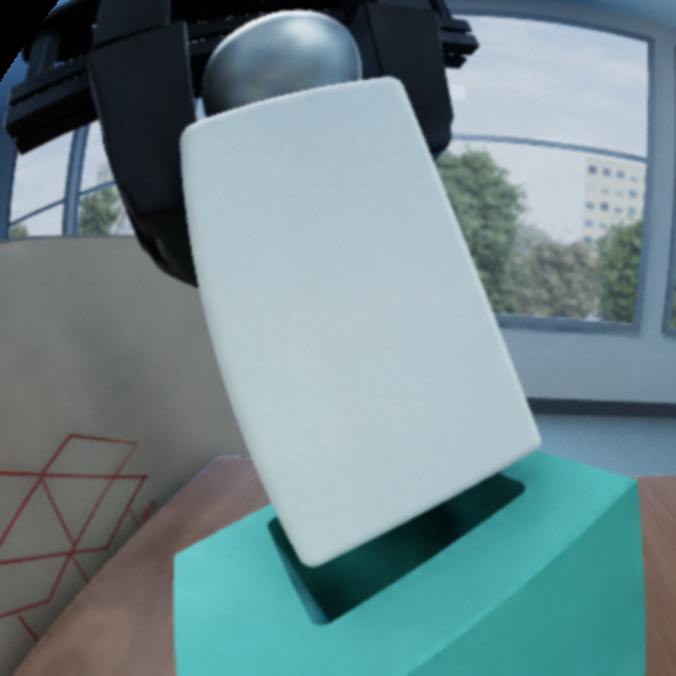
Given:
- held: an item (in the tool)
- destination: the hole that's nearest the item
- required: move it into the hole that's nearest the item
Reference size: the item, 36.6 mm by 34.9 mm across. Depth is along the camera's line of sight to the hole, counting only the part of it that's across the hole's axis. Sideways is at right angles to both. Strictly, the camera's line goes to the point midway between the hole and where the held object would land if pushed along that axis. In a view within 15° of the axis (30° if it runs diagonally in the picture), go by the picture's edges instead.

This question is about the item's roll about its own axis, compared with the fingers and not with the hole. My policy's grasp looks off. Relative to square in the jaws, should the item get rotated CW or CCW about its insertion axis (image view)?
CCW
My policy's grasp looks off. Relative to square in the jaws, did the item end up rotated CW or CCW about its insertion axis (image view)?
CW
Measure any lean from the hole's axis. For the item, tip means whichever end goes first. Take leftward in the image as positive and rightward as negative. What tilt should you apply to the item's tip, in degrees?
2°
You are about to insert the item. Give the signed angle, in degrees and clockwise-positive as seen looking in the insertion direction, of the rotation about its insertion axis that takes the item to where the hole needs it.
-10°
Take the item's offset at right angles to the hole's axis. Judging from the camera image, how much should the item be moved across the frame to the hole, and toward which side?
5.6 mm toward the left
